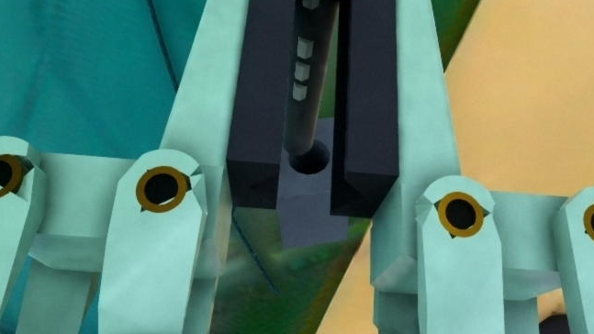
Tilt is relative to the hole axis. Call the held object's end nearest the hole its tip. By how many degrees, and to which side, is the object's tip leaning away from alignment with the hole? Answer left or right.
5 degrees, left

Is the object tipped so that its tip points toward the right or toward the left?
Its tip points toward the left.

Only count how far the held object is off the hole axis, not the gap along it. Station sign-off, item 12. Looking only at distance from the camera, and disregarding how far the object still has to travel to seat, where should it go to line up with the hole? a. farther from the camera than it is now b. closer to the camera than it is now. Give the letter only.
a

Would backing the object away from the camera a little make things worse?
No

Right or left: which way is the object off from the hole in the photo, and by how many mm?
Left, 4.0 mm

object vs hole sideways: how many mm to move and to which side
4.0 mm, right

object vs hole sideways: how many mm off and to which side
4.0 mm, left

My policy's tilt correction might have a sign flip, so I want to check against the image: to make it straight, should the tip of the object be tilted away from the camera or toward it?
The tip should be tilted toward the camera.

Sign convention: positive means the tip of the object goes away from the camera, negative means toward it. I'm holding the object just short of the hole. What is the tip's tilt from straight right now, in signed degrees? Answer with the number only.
6
